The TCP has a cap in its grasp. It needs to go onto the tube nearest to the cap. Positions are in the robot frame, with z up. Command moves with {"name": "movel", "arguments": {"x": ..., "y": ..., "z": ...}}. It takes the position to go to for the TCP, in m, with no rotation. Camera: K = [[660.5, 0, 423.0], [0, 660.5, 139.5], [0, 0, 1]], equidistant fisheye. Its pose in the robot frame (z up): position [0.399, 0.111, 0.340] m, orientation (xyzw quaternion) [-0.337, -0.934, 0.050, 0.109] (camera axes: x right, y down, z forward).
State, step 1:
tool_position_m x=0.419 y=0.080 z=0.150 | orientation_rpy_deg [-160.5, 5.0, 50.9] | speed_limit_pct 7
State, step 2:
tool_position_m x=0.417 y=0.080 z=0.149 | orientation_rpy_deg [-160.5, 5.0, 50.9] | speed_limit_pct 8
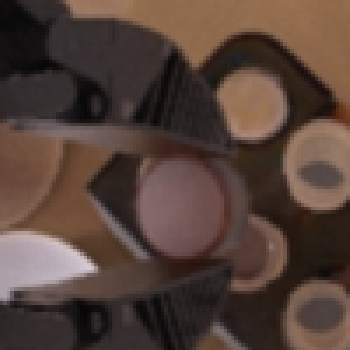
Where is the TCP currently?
x=0.417 y=0.080 z=0.149
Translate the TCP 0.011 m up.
{"name": "movel", "arguments": {"x": 0.417, "y": 0.080, "z": 0.160}}
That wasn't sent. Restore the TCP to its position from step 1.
{"name": "movel", "arguments": {"x": 0.419, "y": 0.080, "z": 0.150}}
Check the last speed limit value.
8%
